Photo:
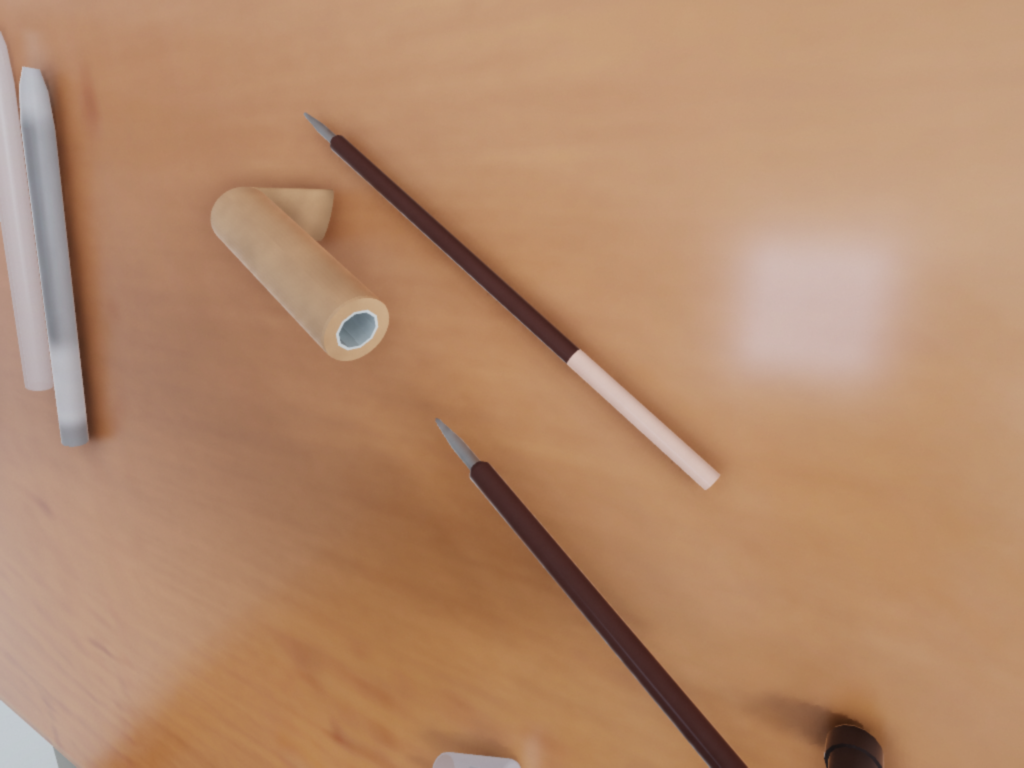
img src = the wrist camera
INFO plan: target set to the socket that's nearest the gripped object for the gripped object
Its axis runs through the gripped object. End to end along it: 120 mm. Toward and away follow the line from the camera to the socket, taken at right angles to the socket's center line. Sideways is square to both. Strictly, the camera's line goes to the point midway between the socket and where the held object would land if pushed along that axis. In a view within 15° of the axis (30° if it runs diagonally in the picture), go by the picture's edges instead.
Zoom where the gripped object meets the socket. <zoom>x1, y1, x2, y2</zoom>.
<zoom>290, 250, 560, 520</zoom>
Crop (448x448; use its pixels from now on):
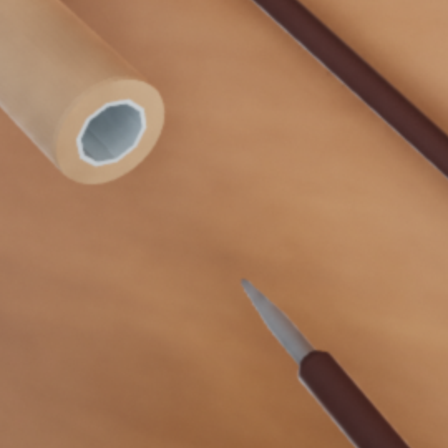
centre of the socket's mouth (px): (112, 133)
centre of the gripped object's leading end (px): (241, 278)
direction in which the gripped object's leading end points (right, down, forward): [-0.64, -0.69, 0.35]
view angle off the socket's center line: 47°
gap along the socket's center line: 19.3 mm
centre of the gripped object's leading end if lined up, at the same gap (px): (221, 241)
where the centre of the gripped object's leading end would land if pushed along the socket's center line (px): (136, 174)
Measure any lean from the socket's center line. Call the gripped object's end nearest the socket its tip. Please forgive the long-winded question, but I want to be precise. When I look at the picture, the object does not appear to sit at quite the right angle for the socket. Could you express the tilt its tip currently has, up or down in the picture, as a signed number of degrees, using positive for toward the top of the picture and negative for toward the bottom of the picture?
+4°
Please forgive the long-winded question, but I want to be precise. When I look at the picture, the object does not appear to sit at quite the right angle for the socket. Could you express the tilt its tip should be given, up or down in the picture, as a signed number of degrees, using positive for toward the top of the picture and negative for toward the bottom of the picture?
-4°
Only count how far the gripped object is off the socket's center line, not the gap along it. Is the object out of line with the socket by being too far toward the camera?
No
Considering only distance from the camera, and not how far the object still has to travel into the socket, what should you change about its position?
Move it closer to the camera
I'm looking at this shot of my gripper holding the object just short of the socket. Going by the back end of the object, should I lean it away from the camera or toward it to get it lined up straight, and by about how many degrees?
Toward the camera, 9°
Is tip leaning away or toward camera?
toward
